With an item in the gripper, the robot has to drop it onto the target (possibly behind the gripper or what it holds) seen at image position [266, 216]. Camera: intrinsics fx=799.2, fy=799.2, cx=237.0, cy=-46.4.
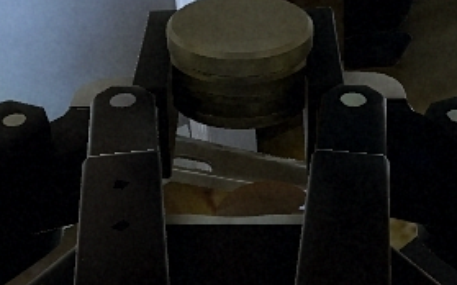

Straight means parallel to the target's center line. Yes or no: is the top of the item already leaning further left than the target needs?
no
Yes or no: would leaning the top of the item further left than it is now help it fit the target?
yes
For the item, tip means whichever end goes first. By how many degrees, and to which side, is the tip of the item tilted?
3.4° to the left
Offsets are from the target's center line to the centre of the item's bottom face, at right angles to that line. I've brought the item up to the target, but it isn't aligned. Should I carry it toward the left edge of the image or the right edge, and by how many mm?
The right edge, 3.8 mm
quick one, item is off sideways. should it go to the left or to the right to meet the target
to the right
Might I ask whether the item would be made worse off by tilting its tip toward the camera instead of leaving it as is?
Yes
